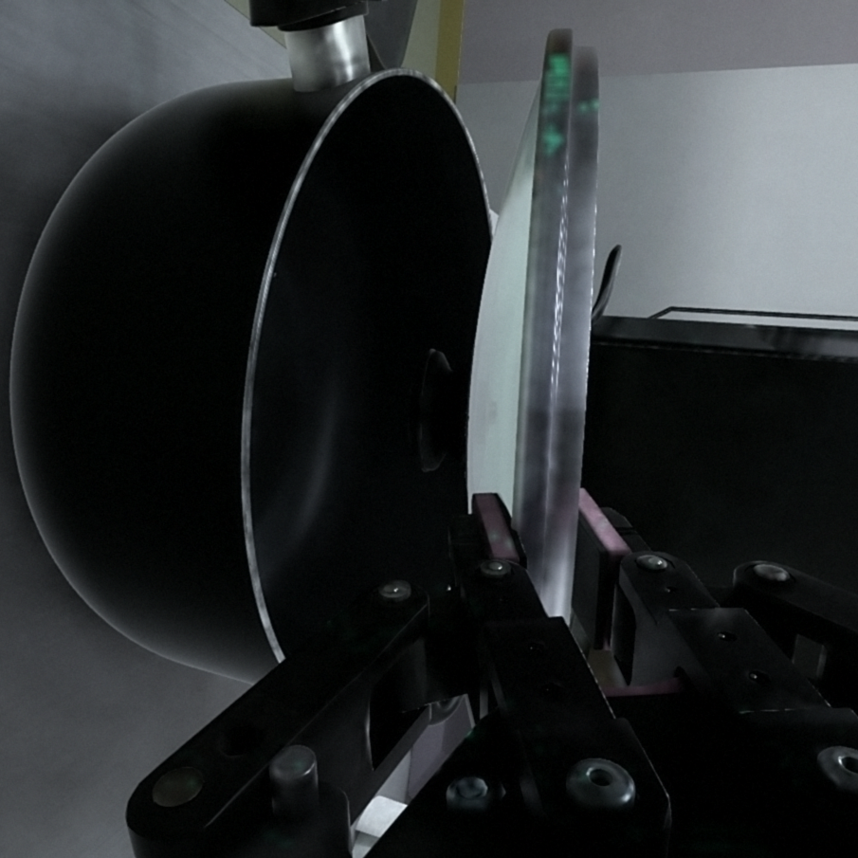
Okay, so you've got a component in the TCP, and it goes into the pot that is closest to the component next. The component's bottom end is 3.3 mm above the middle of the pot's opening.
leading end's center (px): (410, 410)
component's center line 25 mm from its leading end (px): (474, 413)
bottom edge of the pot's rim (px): (387, 687)
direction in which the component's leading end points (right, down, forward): [-0.98, -0.06, 0.17]
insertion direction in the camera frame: [-0.93, -0.13, 0.33]
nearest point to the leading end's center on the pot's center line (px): (426, 406)
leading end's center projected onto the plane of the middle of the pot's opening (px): (402, 409)

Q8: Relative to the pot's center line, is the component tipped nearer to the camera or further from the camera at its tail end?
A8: further

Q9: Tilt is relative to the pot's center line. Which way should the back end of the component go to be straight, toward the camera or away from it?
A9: Toward the camera, by 10°.

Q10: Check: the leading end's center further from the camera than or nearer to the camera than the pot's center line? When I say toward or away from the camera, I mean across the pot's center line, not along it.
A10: nearer

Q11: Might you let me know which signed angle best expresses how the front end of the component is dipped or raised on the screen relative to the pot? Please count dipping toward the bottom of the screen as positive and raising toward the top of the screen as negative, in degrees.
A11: +3°
